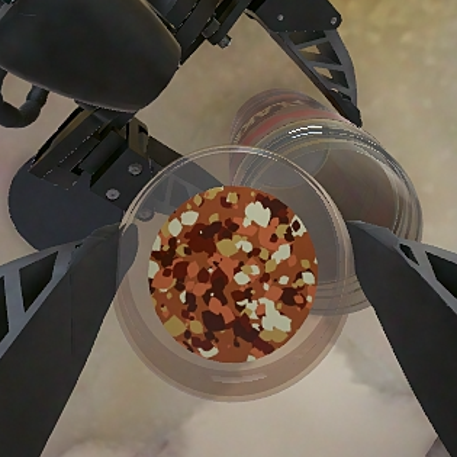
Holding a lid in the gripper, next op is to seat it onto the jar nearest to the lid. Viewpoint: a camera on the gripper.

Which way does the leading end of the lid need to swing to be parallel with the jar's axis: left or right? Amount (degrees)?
right, 4°
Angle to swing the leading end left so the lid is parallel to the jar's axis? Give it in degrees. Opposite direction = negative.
-4
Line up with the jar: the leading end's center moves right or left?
right
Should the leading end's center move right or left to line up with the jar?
right
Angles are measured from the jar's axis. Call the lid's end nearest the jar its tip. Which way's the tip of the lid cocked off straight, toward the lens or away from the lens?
Away
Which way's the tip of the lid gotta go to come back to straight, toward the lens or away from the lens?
Toward
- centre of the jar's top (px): [332, 233]
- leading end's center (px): [232, 258]
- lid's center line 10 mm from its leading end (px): [233, 269]
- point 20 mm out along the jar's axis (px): [352, 269]
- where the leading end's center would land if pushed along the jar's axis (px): [232, 244]
